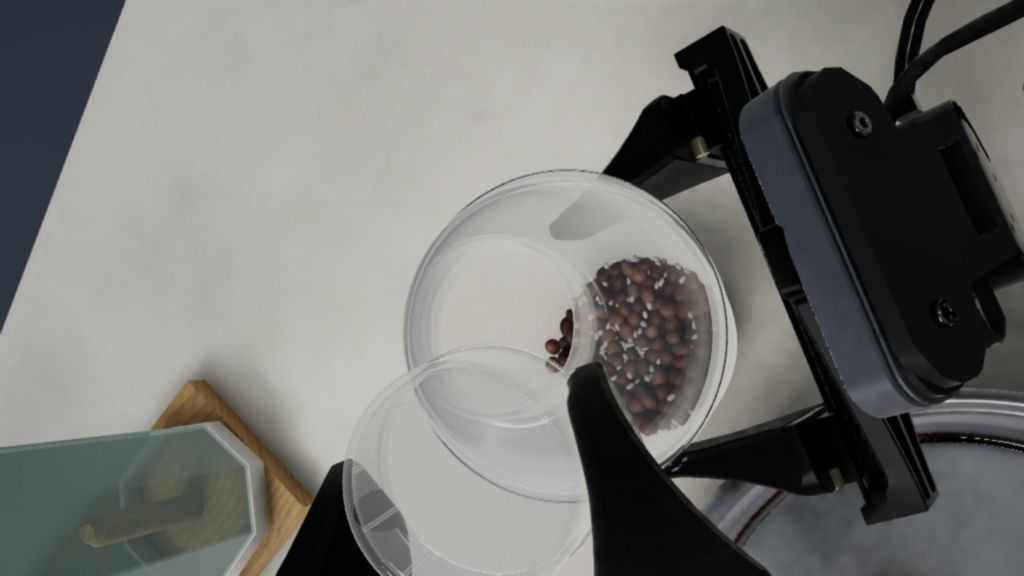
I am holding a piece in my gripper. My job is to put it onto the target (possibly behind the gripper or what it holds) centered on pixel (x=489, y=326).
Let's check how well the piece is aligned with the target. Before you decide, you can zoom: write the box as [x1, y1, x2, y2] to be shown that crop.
[270, 56, 790, 576]
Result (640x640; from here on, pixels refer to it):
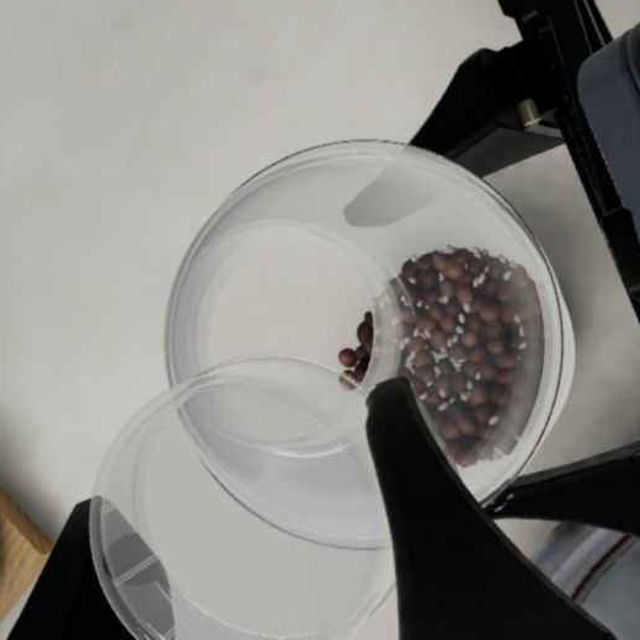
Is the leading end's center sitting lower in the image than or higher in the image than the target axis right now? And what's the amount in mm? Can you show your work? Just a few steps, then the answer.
Leading end at (273, 499), target at (269, 333)
Gap along the axis ≈ 15.7 mm
Pushed straight on, it lands at (304, 489)
Its miss has a component of 159.2 px toward the bottom of the picture
Scale that way ≈ 5.74 px/mm
Offset = 159.2 / 5.74 = 27.7 mm
So: 27.7 mm lower
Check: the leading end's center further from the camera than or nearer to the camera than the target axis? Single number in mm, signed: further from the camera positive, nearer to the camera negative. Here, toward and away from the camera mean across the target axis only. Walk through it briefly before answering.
Leading end at (273, 499), target at (269, 333)
Gap along the axis ≈ 15.7 mm
Pushed straight on, it lands at (304, 489)
Its miss has a component of 18.4 px nearer to the camera
Scale that way ≈ 5.4 px/mm
Offset = 18.4 / 5.4 = 3.4 mm
So: -3.4
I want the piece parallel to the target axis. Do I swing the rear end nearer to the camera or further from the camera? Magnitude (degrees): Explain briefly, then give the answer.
Leading end at (273, 499)
20 mm back along its center line: (240, 524)
If it were straight, that would be at (226, 515)
The difference has a component of 11.9 px nearer to the camera
At about 6.52 px/mm, that's 11.9 / 6.52 = 1.8 mm
Its rear end leans asin(1.8 / 20) = 5° that way, so its leading end points further from the camera
So: 5° further
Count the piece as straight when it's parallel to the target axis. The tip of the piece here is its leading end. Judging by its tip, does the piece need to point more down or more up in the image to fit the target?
down
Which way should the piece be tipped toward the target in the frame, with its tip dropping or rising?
dropping
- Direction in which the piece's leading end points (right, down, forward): [0.22, 0.01, 0.98]
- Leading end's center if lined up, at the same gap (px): (236, 330)
